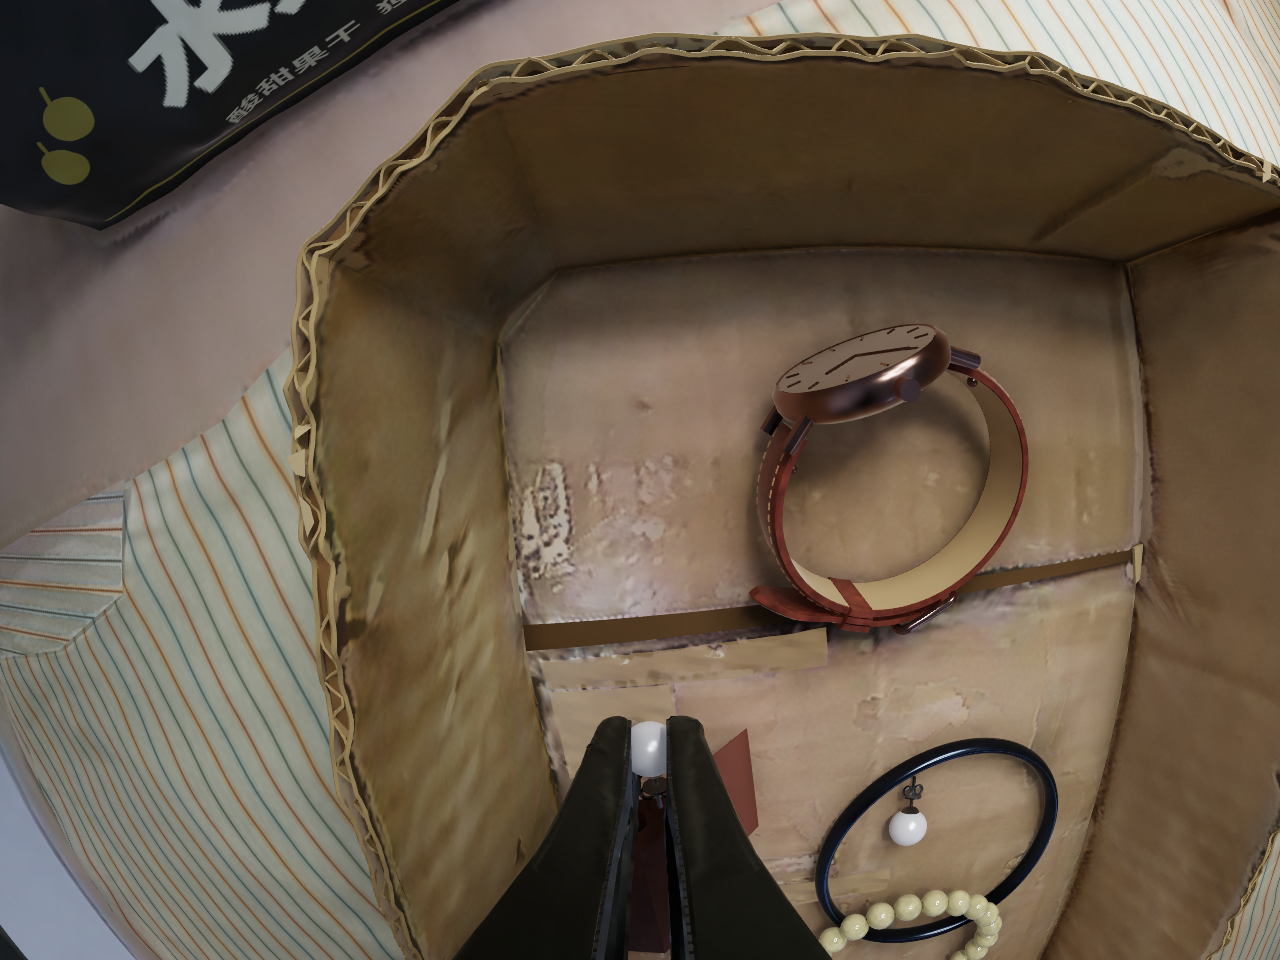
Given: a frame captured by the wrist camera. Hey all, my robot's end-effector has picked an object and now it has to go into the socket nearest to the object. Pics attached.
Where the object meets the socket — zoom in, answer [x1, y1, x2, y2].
[580, 670, 780, 870]
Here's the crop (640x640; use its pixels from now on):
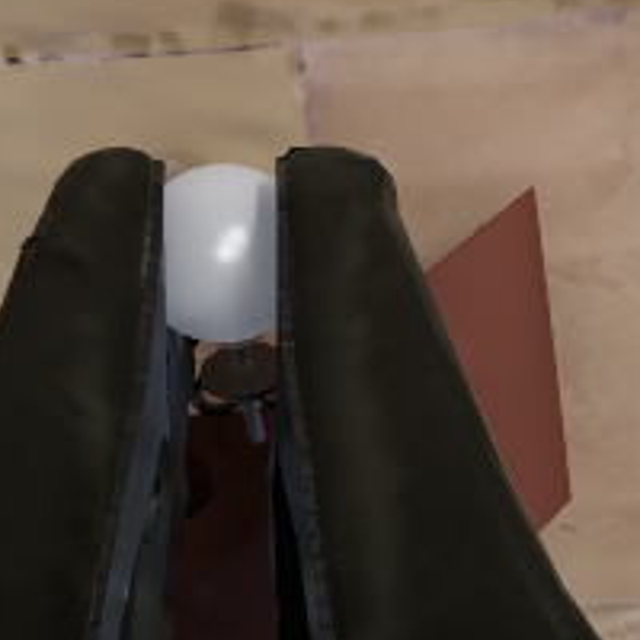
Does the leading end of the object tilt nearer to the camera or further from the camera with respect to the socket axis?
further
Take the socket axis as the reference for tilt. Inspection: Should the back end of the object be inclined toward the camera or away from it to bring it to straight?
The back end should be inclined 6° away from the camera.
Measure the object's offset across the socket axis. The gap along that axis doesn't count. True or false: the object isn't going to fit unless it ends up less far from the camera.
False
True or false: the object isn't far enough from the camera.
True
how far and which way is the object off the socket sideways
6.6 mm right
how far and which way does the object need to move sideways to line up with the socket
6.6 mm left
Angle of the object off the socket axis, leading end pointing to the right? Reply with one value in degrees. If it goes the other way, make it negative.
-1
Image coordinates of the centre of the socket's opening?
(145, 489)
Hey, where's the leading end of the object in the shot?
(257, 441)
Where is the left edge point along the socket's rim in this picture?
(73, 503)
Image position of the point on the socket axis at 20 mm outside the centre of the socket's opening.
(77, 198)
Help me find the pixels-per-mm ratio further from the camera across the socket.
10.1
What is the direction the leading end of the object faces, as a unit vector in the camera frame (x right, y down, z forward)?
[0.15, 0.97, 0.19]
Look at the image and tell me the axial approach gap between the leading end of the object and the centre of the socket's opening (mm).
3.5 mm
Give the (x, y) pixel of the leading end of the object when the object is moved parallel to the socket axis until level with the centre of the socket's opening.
(267, 489)
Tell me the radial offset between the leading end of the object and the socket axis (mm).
7.0 mm
